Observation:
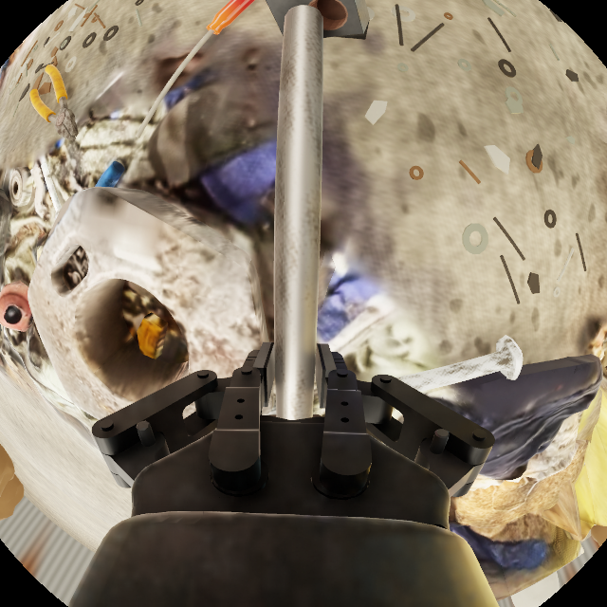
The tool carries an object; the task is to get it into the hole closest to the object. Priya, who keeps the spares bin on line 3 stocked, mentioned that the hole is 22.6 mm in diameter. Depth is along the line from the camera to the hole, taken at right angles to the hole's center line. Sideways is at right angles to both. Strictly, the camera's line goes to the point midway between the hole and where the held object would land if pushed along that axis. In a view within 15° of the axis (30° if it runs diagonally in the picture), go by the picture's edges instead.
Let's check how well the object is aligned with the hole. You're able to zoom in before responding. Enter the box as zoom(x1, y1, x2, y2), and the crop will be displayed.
zoom(190, 0, 370, 180)
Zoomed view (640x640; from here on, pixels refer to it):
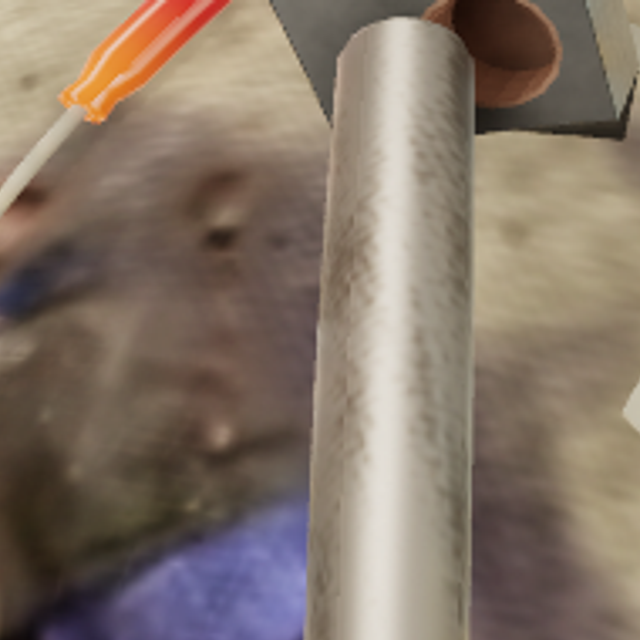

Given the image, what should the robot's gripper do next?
Tilt the object's rear end 26 deg left and 15 deg towards the camera, pivoting on its leading end. Move the object 0.0089 m right and 0.0083 m towards the camera. Then push it straight in.
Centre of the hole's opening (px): (486,49)
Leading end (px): (406,55)
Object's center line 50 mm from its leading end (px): (398,265)
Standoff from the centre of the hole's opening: 0.0057 m
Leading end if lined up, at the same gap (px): (479,56)
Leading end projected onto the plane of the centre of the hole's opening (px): (414,48)
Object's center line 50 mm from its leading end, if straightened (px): (306,148)
